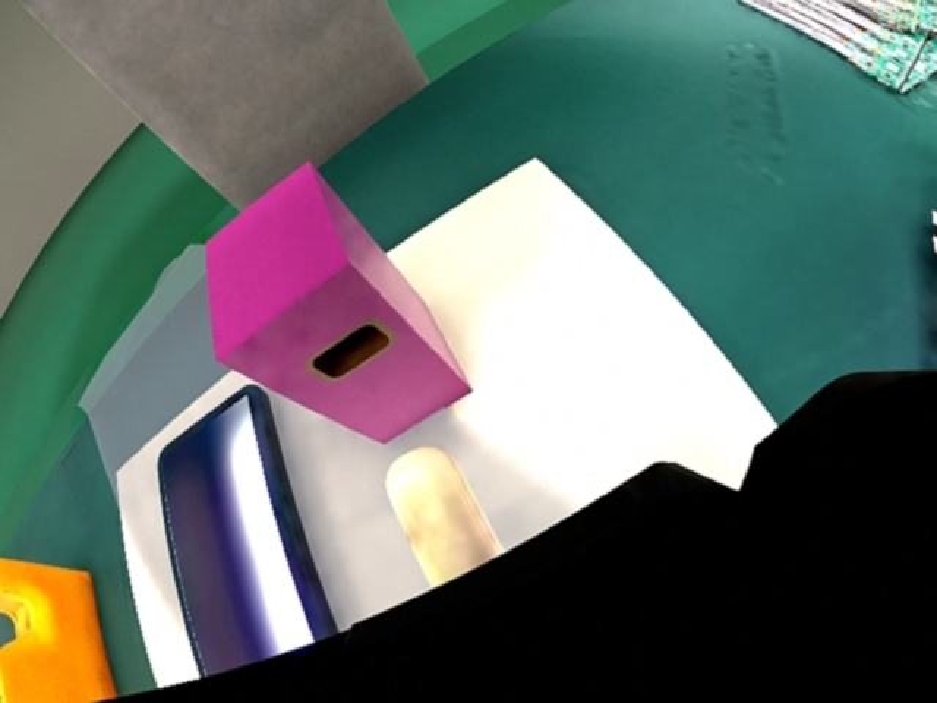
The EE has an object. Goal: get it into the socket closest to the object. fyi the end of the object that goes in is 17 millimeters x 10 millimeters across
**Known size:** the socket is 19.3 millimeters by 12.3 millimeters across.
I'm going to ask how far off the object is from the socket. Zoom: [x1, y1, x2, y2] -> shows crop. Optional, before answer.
[190, 260, 530, 600]
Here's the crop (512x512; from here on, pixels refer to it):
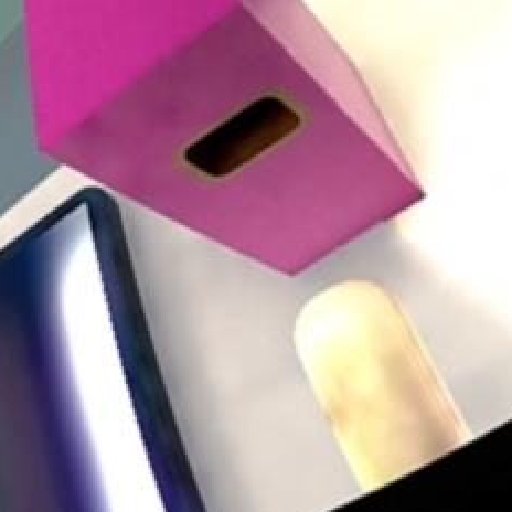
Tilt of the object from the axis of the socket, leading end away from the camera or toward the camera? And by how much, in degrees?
0°
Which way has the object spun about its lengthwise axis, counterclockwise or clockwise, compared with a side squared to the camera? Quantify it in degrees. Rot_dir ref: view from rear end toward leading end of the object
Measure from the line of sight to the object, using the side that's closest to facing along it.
Counterclockwise, 13°
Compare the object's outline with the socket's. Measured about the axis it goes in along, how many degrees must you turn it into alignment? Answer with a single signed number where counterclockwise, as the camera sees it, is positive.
+5 degrees
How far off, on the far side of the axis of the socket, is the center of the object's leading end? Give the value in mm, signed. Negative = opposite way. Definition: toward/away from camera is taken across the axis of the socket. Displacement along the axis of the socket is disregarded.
6.1
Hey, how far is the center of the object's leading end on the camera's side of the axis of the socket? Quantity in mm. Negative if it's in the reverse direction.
-6.1
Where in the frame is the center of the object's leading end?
[334, 293]
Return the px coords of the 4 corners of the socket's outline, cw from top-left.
[177, 155], [270, 90], [306, 122], [218, 180]
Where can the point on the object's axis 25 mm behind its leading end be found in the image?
[404, 438]
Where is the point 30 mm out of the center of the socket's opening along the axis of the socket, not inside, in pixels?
[304, 293]
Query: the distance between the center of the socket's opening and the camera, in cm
11.6 cm
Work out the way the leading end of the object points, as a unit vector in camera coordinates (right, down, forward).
[-0.44, -0.74, 0.51]
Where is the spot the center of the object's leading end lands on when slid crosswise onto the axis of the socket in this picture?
[303, 289]
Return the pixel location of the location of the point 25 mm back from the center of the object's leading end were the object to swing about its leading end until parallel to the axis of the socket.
[402, 439]
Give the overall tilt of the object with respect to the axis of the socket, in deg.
1°
